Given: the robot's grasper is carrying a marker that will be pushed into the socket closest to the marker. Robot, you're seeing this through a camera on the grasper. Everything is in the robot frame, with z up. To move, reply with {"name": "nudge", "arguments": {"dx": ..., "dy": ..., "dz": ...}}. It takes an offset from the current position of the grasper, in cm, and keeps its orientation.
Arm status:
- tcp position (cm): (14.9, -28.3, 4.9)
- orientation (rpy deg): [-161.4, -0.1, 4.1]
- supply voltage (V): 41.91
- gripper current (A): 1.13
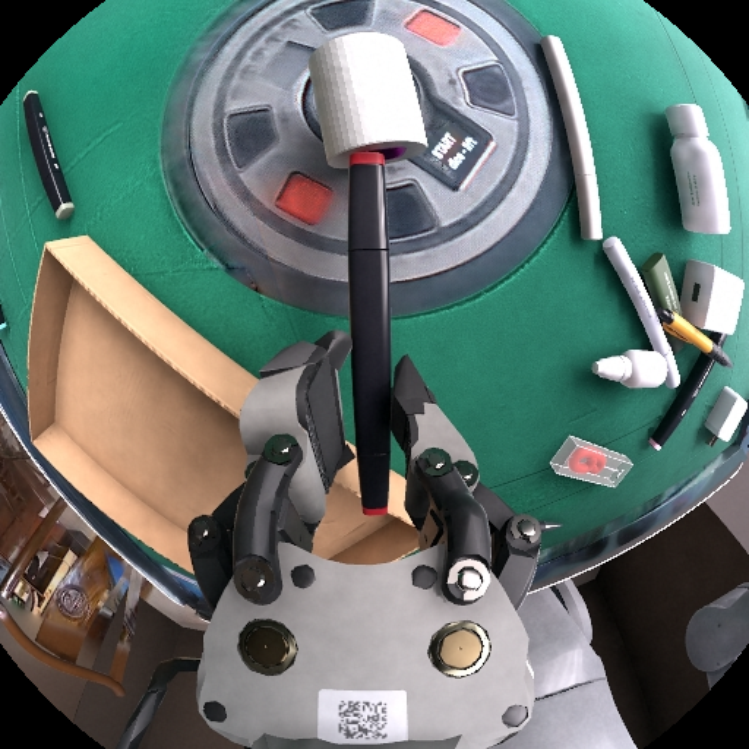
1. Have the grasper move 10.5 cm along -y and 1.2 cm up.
{"name": "nudge", "arguments": {"dx": 0.0, "dy": -10.5, "dz": 1.2}}
